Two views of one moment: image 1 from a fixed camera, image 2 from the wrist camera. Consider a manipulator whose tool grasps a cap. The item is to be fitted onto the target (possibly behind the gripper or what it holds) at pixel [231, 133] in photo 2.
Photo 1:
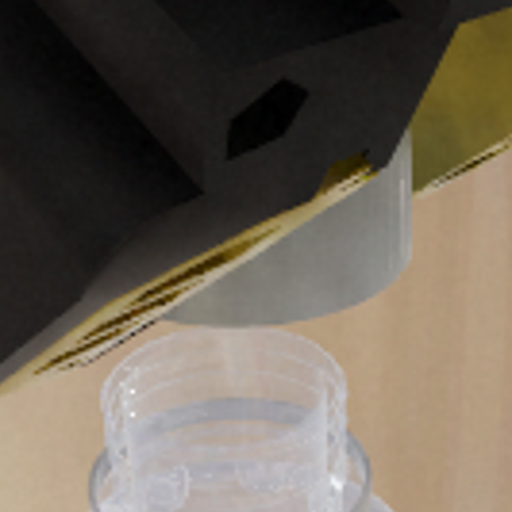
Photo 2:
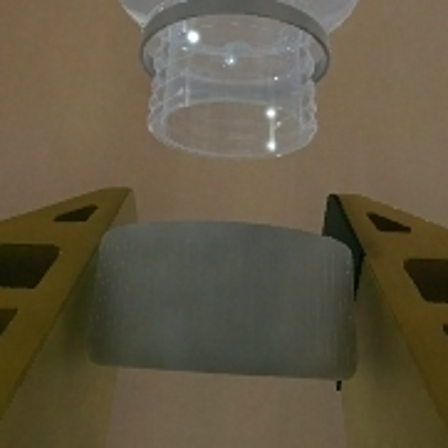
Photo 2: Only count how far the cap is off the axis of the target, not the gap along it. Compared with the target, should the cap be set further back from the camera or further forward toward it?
Further back
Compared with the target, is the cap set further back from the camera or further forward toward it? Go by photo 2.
Further forward
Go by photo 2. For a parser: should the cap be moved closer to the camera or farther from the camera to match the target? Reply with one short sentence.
It should be moved farther from the camera.
